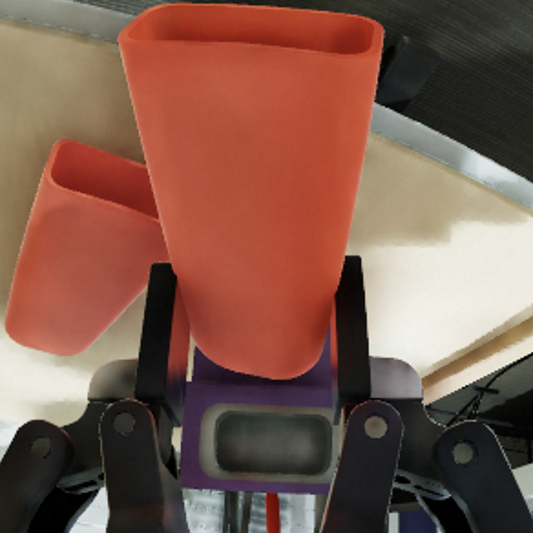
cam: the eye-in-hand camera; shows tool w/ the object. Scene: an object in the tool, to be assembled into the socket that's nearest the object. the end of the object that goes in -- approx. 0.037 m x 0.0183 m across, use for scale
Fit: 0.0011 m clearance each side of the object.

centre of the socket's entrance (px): (273, 443)
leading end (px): (259, 356)
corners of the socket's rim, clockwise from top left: (215, 410), (333, 414), (330, 476), (212, 471)
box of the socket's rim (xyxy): [212, 410, 333, 476]
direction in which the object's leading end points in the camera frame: [0.06, 0.56, 0.82]
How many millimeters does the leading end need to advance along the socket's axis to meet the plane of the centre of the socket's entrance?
Hard to tell when looking along the axis: roughly 6 to 26 mm. A side view would help.
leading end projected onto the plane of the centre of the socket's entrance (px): (258, 367)
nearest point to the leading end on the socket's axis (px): (275, 441)
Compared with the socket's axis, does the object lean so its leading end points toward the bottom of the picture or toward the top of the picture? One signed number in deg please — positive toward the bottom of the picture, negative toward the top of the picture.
22
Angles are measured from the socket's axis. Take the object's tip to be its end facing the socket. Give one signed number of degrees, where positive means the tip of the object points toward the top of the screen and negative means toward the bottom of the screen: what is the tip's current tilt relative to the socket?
-22
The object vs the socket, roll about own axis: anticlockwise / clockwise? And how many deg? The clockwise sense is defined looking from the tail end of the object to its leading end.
12° clockwise
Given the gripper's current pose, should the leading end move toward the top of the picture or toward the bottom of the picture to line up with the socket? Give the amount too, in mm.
25.7 mm down
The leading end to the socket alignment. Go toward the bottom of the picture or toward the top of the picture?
down
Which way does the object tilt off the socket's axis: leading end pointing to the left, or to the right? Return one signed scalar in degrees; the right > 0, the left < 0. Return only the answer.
1
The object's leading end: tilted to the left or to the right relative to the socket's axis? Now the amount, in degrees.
1° right
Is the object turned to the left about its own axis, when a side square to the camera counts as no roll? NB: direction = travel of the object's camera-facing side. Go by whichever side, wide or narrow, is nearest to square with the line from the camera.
yes
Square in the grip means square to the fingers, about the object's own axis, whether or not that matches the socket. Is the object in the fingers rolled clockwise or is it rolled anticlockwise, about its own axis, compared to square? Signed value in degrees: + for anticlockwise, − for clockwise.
-12
